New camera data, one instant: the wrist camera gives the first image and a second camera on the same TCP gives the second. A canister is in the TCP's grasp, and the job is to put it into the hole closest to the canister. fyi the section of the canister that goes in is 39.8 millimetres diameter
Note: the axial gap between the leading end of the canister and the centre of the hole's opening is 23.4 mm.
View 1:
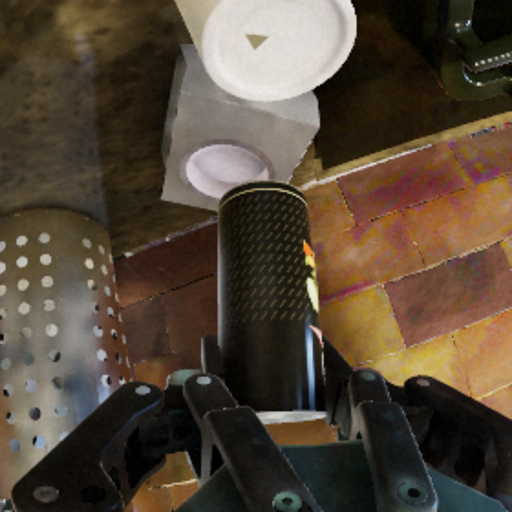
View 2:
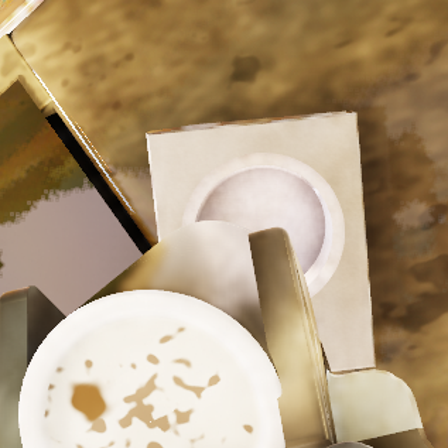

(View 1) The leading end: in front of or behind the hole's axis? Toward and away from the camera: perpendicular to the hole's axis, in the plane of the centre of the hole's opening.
in front

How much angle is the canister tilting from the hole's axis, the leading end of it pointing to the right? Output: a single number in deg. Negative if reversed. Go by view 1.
-7

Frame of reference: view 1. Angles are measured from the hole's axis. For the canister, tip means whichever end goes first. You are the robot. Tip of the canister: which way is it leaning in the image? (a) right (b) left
b

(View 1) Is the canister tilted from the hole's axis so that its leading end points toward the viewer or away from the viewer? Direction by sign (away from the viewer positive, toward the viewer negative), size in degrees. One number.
-4

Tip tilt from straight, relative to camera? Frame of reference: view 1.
4° toward the camera.
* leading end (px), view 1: (262, 206)
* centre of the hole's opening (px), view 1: (226, 174)
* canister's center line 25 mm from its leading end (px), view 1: (266, 256)
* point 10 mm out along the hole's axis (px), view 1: (224, 189)
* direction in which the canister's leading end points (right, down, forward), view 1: [0.00, -0.93, 0.37]
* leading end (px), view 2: (214, 294)
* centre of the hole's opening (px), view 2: (263, 234)
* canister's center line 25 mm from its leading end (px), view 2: (202, 317)
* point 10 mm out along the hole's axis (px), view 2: (266, 239)
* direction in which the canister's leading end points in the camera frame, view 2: [0.05, -0.12, 0.99]
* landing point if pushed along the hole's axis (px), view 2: (212, 275)
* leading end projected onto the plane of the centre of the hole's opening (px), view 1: (264, 167)
